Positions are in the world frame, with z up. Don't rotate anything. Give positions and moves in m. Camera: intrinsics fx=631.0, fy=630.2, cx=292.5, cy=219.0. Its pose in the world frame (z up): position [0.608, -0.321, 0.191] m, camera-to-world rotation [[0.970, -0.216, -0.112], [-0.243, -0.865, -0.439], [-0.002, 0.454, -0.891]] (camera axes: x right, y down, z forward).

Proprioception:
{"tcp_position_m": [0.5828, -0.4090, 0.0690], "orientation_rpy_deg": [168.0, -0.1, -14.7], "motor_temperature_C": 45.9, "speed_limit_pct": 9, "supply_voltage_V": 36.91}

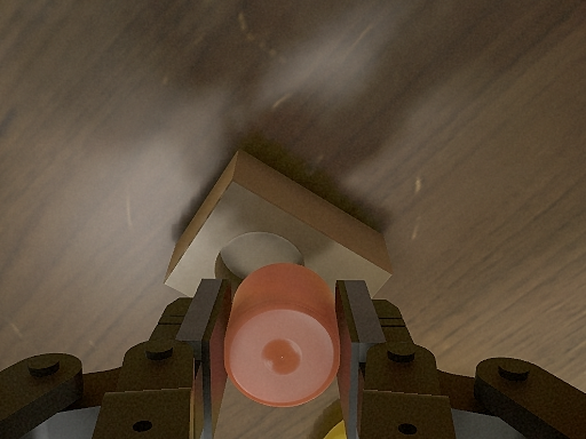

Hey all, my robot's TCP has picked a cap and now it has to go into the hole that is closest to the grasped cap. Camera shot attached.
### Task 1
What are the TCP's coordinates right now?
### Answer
[0.5828, -0.4090, 0.0690]
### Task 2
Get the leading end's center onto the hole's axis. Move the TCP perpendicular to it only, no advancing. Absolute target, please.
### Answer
[0.5736, -0.4133, 0.0690]
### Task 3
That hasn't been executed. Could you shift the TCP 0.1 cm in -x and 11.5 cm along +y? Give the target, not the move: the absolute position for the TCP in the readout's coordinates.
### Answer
[0.5818, -0.2940, 0.0690]
